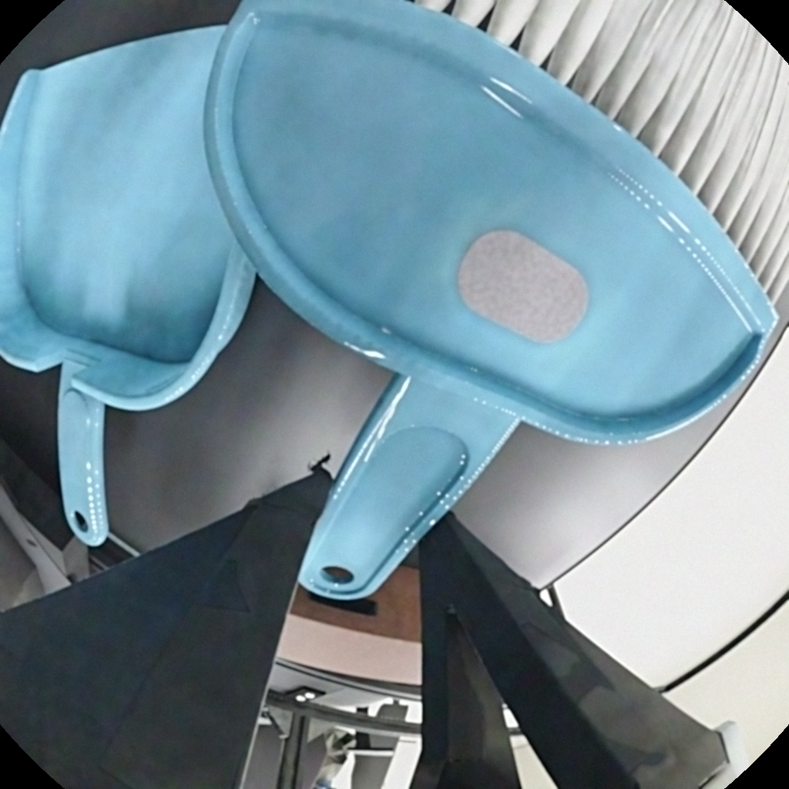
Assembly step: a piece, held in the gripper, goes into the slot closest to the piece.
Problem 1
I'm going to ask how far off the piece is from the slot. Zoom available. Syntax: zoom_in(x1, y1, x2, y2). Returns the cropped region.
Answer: zoom_in(140, 330, 520, 710)
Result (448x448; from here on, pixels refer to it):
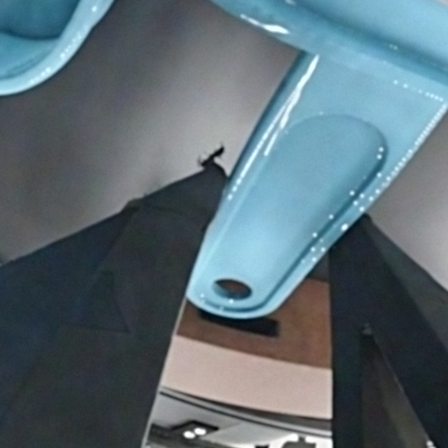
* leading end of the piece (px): x=216, y=304
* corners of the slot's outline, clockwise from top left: x=203, y=300, x=277, y=320, x=276, y=338, x=198, y=319
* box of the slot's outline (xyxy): [198, 300, 277, 338]
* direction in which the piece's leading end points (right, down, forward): [-0.44, 0.77, 0.46]
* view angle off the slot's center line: 33 degrees

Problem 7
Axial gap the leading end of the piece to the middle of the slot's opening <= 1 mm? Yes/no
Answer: no
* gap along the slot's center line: 24.3 mm
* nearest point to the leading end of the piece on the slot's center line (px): x=261, y=284
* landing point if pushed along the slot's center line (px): x=198, y=339

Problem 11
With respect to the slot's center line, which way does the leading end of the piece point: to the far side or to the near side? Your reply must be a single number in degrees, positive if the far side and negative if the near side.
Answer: 4

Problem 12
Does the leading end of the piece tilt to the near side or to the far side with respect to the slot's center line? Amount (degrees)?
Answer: far side, 4 degrees

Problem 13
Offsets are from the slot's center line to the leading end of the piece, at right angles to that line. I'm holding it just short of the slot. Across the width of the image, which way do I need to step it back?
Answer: To the right.

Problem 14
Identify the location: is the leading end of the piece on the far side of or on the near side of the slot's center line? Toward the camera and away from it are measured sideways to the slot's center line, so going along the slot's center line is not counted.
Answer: near side

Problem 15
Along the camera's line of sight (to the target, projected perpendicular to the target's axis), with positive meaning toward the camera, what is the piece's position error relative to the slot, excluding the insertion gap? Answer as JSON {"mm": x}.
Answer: {"mm": 14.8}

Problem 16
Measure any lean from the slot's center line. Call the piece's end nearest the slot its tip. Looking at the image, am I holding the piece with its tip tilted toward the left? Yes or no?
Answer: Yes
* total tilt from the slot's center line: 7 degrees
